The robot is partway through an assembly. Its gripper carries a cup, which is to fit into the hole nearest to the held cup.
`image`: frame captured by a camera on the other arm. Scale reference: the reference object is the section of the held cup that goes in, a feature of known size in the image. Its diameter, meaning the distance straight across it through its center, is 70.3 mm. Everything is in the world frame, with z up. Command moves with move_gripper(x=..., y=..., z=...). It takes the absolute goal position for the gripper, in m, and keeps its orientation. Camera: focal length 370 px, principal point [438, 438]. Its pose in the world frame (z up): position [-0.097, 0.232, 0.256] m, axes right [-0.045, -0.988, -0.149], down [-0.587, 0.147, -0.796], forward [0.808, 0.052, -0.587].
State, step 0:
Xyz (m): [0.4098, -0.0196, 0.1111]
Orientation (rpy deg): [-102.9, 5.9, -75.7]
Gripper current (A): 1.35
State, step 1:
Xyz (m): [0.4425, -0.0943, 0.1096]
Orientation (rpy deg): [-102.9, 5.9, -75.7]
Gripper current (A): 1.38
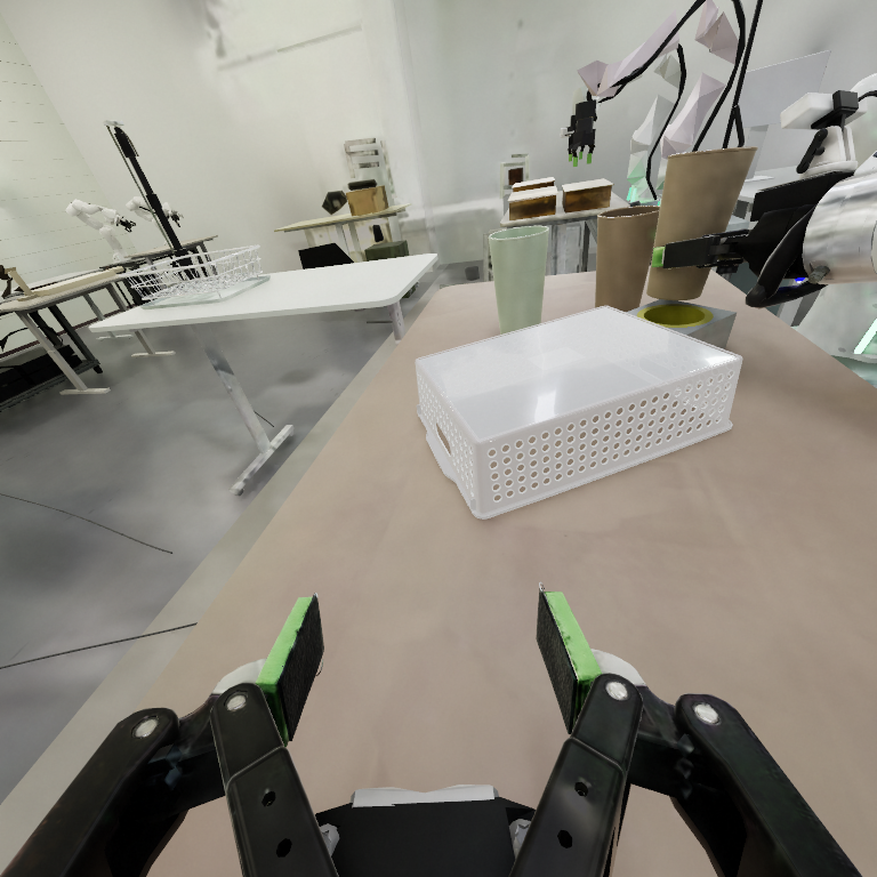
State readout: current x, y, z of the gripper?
[0.4425, -0.0943, 0.1096]
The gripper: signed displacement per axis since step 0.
[0.0327, -0.0747, -0.0015]
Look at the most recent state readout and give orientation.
[-102.9, 5.9, -75.7]
